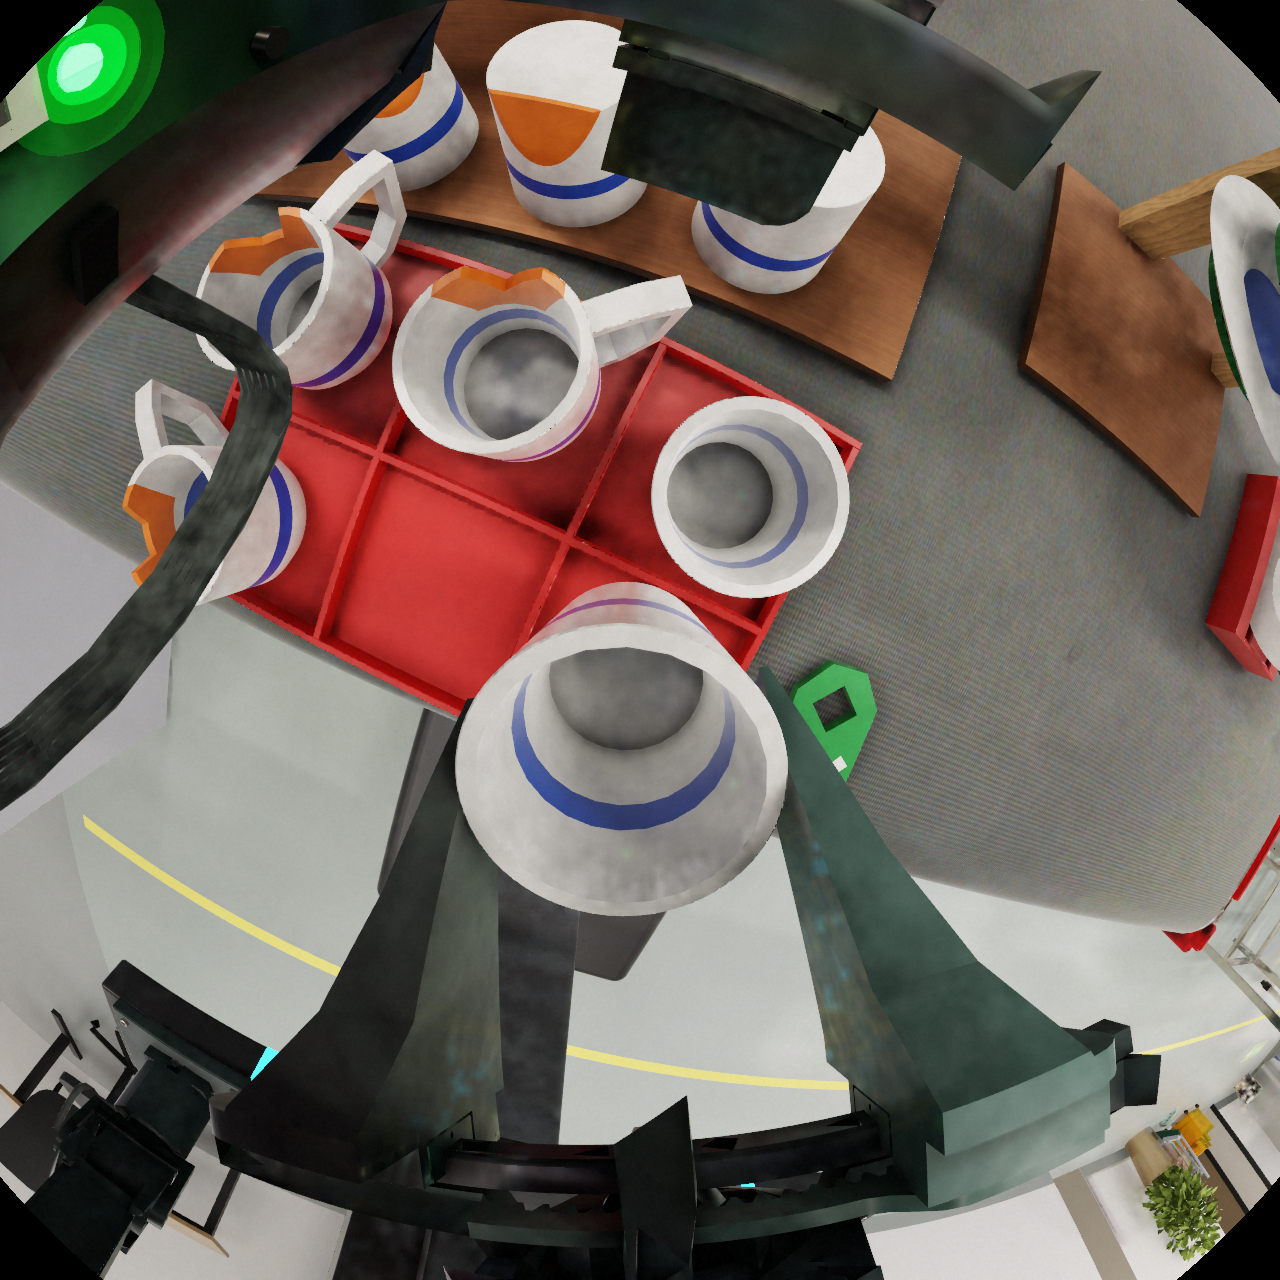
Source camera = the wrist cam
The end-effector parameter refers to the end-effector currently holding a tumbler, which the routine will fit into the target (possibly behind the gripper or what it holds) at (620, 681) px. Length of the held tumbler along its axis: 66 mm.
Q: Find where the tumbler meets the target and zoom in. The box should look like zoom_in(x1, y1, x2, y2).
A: zoom_in(340, 250, 900, 810)
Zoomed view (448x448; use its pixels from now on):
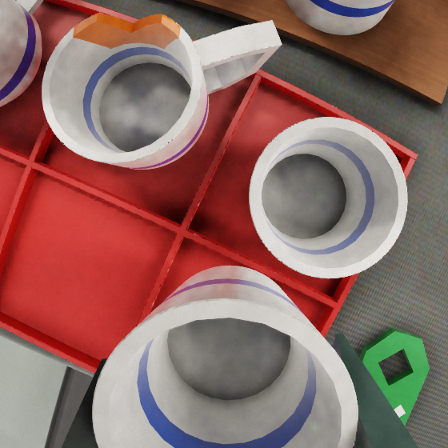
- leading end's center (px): (229, 332)
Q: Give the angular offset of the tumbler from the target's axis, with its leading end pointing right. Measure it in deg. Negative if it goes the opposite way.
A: 0.8
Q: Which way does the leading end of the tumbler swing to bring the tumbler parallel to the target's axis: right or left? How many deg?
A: 0.8° left
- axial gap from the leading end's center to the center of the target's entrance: 57.1 mm
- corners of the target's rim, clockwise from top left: (183, 235), (334, 307), (260, 440), (119, 379)
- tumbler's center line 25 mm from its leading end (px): (228, 358)
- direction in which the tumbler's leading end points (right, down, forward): [-0.01, -0.25, 0.97]
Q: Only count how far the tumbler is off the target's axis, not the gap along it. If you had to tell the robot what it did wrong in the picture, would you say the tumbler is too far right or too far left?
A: I'd say it's too far right.
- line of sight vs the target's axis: 18.9°
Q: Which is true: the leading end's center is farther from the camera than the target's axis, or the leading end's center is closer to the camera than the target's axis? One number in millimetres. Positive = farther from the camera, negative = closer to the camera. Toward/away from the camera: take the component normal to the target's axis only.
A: -24.0
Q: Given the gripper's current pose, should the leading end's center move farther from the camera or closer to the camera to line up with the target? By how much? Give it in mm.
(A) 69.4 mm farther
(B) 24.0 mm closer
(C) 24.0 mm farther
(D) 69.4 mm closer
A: C
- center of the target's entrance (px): (224, 345)
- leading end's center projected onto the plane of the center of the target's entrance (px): (229, 294)
